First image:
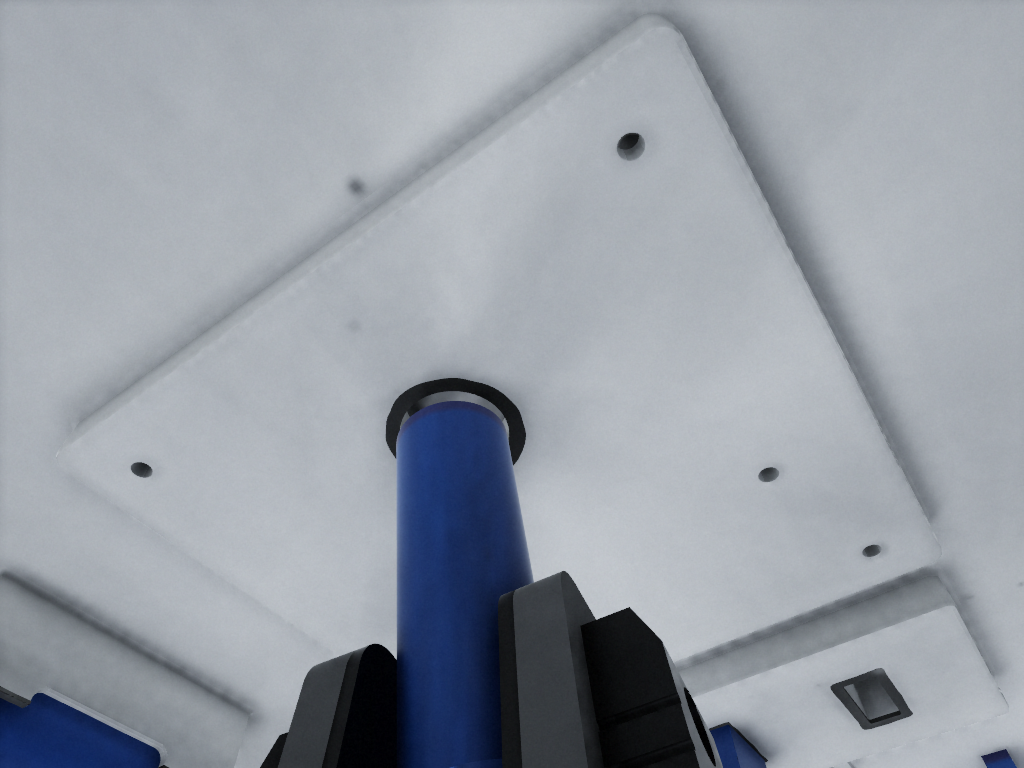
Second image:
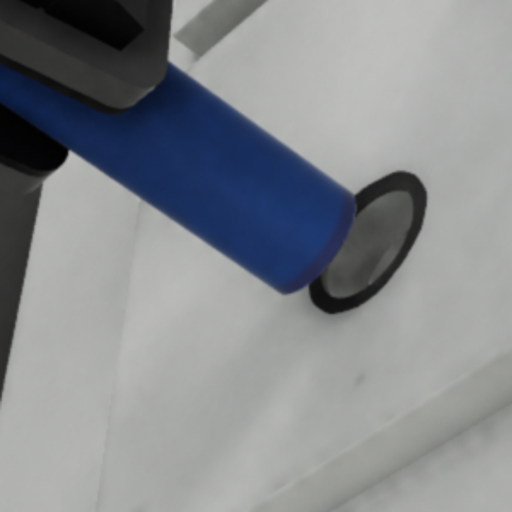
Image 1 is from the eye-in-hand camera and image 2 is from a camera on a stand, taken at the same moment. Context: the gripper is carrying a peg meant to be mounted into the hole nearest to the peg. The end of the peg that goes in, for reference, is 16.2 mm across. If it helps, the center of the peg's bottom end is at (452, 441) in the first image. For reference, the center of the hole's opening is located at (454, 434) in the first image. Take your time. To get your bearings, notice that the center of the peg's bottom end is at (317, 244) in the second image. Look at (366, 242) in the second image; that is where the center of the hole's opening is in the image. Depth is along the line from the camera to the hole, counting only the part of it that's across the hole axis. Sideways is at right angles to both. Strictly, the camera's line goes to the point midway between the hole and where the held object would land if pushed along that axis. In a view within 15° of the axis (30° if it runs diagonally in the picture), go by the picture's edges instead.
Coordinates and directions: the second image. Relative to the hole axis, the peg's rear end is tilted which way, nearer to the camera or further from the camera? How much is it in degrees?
Further, 7°

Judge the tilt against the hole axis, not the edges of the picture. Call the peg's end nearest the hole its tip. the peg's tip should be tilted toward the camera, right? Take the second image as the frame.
no
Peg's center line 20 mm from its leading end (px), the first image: (462, 550)
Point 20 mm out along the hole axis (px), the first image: (447, 531)
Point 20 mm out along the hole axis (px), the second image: (255, 161)
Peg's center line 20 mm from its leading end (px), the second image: (197, 159)
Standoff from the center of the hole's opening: 6.4 mm
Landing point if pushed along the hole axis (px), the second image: (352, 269)
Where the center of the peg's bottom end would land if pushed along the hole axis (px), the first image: (454, 413)

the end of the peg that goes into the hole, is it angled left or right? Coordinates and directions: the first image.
left

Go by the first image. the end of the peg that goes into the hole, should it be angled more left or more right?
right
